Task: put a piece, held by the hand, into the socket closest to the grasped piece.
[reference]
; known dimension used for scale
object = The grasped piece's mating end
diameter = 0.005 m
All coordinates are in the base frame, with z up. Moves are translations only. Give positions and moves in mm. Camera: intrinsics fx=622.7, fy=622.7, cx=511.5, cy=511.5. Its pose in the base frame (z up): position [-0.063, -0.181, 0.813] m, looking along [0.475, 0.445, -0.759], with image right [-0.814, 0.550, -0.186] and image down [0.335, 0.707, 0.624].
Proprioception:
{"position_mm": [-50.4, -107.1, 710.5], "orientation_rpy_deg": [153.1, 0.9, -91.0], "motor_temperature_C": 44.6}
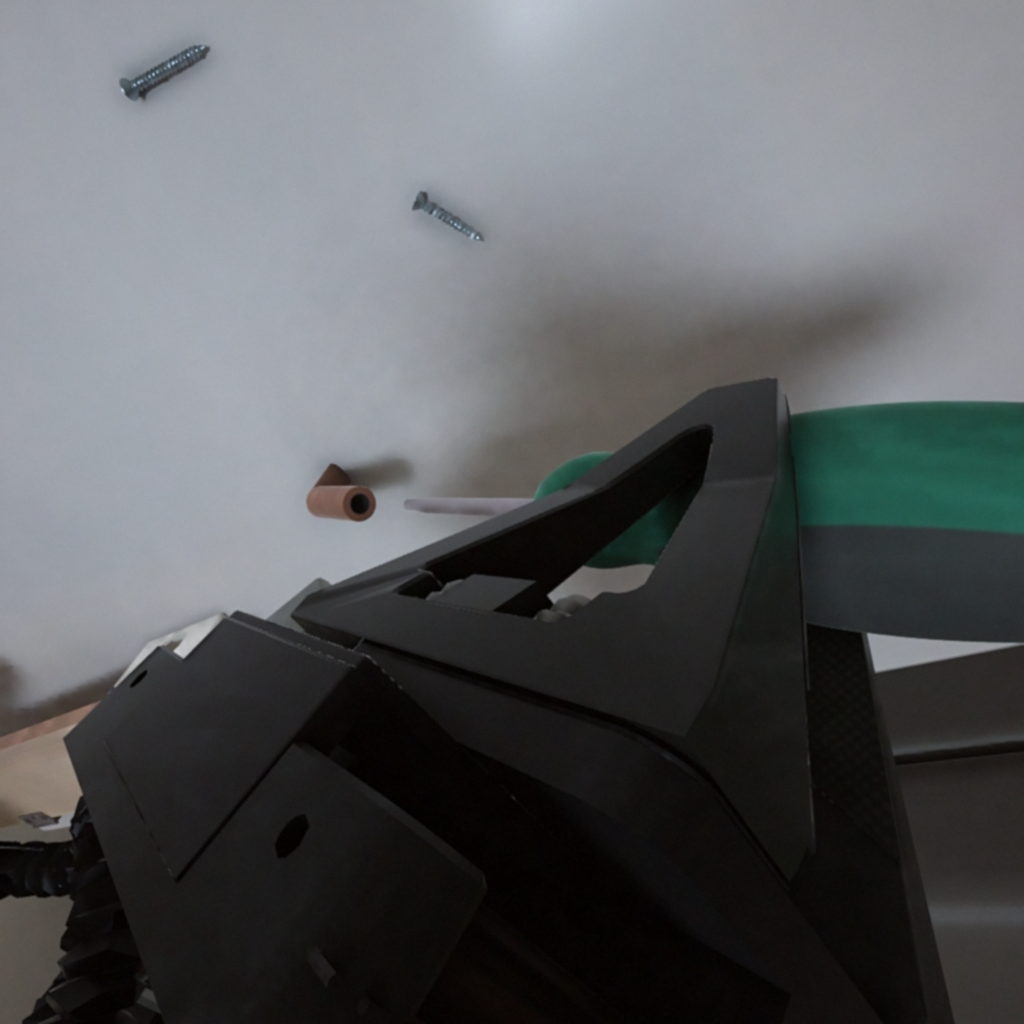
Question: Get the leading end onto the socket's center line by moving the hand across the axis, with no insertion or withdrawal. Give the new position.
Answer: [-51.4, -103.9, 708.7]

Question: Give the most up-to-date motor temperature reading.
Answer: 44.6 C

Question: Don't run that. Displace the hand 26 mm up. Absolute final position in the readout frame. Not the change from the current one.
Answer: [-50.4, -107.1, 736.5]
